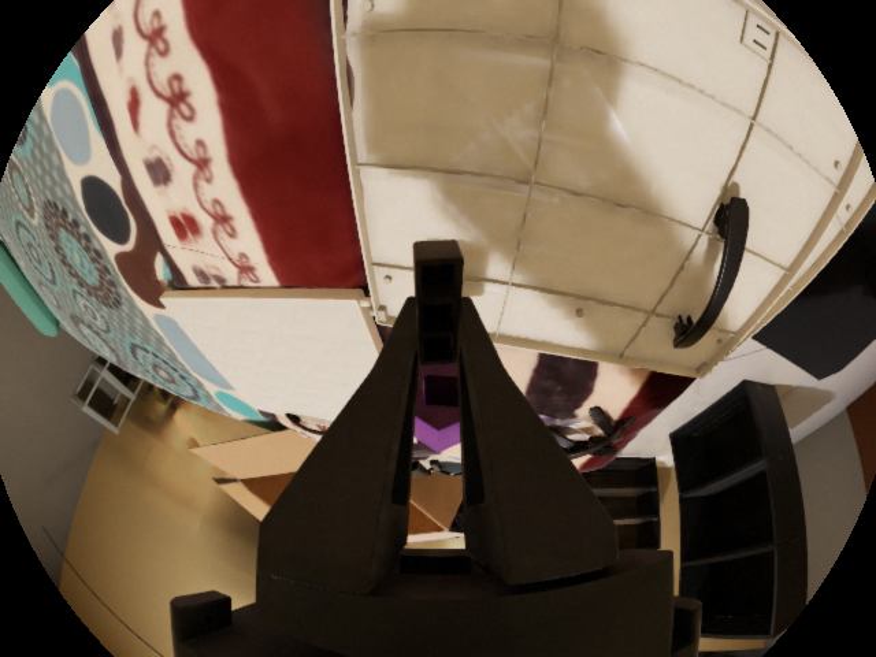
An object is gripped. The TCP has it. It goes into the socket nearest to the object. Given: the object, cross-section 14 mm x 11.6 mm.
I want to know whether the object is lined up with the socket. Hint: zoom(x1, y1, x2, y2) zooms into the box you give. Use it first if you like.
zoom(340, 220, 560, 440)
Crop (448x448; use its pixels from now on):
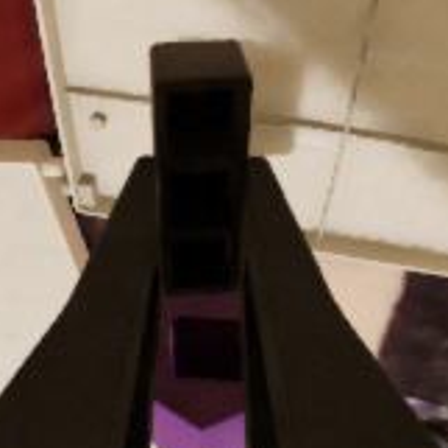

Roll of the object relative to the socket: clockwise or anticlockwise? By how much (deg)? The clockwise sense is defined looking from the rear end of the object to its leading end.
11° anticlockwise

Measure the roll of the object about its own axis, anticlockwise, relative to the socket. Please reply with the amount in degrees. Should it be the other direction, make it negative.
11

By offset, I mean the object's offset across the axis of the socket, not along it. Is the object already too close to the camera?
Yes

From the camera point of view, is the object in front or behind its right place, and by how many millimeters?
In front, 2.2 mm

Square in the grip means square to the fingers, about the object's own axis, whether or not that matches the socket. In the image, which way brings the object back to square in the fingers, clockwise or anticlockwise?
clockwise

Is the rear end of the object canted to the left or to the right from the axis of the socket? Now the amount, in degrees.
0°

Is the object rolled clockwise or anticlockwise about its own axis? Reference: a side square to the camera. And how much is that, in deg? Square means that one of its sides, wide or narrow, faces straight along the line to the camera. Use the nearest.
7° anticlockwise

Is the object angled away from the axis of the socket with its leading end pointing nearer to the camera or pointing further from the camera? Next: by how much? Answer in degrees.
8° nearer

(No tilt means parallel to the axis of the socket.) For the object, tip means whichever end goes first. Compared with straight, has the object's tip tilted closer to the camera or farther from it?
Closer to the camera.

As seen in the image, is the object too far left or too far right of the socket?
Too far left

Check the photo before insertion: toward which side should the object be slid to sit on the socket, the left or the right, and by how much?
The right, 2.3 mm

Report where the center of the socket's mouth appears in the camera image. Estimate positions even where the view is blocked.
[208, 347]

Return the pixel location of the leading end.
[197, 272]

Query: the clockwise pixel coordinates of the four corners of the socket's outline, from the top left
[172, 315], [249, 320], [246, 381], [165, 375]

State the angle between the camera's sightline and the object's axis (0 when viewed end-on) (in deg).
43

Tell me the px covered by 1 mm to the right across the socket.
4.4

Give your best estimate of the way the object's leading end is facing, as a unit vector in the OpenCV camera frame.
[-0.01, 0.74, 0.68]

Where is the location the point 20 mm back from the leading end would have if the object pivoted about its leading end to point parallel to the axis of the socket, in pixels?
[197, 199]

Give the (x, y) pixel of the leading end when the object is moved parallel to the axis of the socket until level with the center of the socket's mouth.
[197, 356]
